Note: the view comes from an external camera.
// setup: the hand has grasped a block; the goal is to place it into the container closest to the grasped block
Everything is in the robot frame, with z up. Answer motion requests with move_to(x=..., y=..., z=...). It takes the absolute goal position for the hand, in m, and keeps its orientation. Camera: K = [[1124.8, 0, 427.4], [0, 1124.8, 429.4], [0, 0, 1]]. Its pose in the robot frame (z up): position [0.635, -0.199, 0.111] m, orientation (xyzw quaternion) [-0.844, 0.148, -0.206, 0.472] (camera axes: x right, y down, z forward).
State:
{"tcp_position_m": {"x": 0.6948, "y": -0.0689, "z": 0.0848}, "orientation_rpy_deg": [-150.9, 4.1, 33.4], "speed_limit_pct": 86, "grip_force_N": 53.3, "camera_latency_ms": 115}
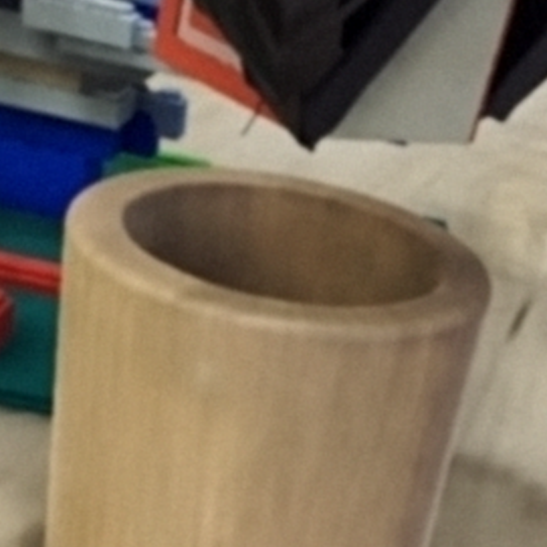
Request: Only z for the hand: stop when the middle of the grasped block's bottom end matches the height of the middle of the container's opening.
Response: move_to(x=0.6948, y=-0.0689, z=0.0652)
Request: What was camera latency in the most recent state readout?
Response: 115 ms
